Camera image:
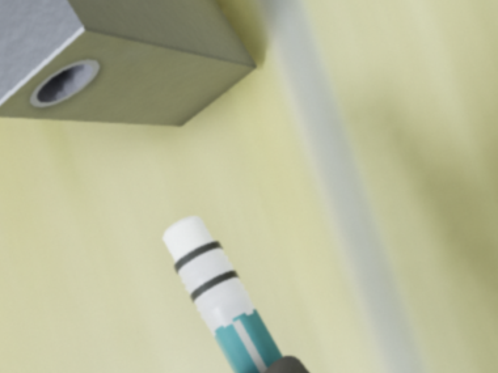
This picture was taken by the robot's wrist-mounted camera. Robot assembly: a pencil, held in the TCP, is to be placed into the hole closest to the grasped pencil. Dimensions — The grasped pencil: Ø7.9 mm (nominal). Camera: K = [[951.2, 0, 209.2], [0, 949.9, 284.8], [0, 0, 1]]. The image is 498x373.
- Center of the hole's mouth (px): [65, 83]
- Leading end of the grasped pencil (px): [180, 225]
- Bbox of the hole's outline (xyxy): [36, 64, 93, 102]
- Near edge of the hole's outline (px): [58, 73]
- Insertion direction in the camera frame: [-0.52, -0.85, 0.11]
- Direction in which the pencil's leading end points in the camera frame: [-0.48, -0.86, 0.18]
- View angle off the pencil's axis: 75°
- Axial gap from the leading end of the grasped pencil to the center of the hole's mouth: 29.9 mm
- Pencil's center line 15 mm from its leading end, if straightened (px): [231, 309]
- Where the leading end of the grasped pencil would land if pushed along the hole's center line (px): [80, 63]
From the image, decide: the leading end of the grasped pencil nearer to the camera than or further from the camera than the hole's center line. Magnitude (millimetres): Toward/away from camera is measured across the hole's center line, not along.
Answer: 3.8 mm nearer
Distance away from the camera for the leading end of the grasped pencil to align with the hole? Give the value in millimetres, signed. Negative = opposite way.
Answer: 3.8
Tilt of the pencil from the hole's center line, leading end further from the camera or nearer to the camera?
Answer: Further
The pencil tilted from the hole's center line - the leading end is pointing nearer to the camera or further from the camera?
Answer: Further
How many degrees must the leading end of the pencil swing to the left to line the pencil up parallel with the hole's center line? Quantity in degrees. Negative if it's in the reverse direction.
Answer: 2
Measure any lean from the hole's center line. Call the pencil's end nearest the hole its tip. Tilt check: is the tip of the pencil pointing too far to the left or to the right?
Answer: right
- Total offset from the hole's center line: 5.3 mm
